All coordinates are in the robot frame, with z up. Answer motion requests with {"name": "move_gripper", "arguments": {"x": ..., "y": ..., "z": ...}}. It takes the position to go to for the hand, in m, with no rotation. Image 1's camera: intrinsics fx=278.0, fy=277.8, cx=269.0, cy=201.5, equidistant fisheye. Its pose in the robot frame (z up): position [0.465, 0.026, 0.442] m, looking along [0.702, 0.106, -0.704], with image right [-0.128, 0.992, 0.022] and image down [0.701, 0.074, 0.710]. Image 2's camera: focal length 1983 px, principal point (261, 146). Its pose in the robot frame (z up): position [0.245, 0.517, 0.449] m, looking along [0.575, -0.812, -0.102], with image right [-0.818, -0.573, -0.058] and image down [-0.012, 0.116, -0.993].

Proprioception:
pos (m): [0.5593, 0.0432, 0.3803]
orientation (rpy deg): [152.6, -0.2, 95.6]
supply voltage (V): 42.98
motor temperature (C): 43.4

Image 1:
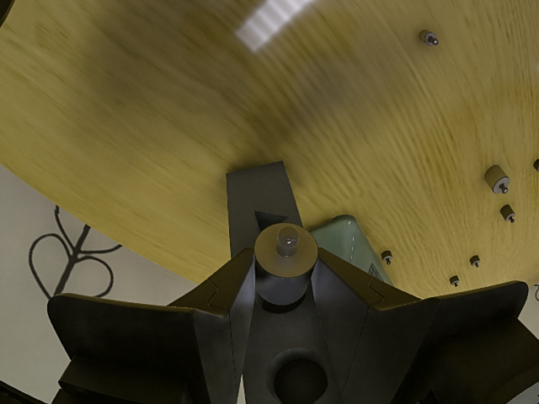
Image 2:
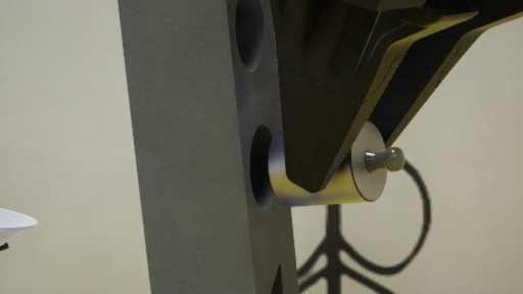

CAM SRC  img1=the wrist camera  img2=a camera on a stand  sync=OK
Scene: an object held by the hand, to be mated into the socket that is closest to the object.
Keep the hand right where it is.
{"name": "move_gripper", "arguments": {"x": 0.5593, "y": 0.0432, "z": 0.3803}}
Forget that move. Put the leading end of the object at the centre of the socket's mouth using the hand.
{"name": "move_gripper", "arguments": {"x": 0.5671, "y": 0.0439, "z": 0.3803}}
